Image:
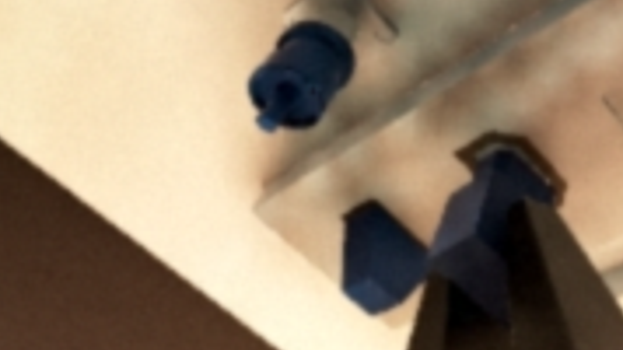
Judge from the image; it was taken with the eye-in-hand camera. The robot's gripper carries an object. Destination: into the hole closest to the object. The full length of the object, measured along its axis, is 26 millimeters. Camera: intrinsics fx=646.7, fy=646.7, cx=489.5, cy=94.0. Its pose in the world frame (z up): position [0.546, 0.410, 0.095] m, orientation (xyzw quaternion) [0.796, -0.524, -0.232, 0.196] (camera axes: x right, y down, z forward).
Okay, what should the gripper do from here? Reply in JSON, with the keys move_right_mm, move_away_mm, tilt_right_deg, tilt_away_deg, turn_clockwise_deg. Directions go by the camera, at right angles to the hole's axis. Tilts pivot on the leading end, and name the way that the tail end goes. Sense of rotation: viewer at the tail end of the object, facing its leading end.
{"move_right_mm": -0.8, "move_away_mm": 2.4, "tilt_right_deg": 2, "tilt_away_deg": -1, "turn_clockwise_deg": 0}
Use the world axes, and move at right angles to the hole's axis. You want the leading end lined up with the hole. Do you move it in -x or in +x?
-x
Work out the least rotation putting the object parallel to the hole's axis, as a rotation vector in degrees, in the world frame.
[2, 2, 0]
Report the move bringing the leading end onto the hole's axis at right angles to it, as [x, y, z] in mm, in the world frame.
[-2.6, 0.2, 0.0]
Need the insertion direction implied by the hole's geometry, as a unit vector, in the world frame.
[0.00, 0.00, -1.00]
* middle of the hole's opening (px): (516, 176)
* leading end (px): (520, 178)
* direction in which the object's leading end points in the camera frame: [0.21, -0.56, 0.80]
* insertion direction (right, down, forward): [0.16, -0.56, 0.82]
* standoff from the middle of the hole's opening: 3.3 mm
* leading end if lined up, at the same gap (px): (514, 186)
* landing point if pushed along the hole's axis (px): (522, 168)
